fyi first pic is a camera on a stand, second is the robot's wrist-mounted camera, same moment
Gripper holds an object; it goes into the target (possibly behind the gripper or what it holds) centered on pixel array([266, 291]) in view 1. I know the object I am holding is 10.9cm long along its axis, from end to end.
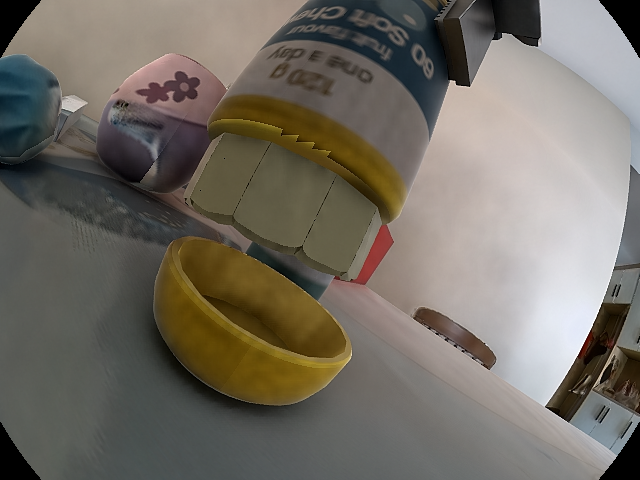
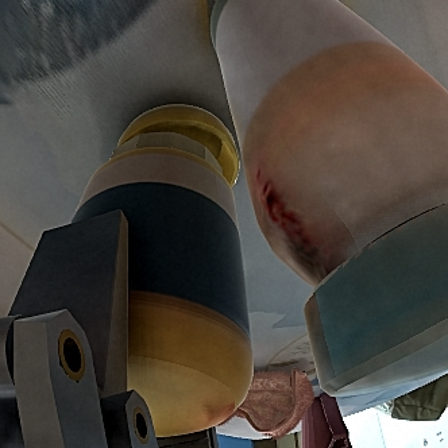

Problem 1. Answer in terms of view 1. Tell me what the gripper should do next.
Tilt the object's rear end 7° right and 6° towards the camera, pivoting on its leading end. Move the object 7.7 mm right and 1.1 mm towards the camera. Then slide it straight in.
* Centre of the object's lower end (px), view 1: (267, 241)
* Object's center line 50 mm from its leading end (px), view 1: (339, 104)
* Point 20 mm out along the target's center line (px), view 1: (303, 234)
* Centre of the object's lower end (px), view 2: (163, 183)
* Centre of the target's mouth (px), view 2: (176, 172)
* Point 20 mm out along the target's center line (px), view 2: (177, 201)
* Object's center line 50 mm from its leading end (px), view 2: (151, 260)
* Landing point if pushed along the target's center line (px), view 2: (163, 165)
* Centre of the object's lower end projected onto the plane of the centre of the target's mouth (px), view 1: (245, 277)
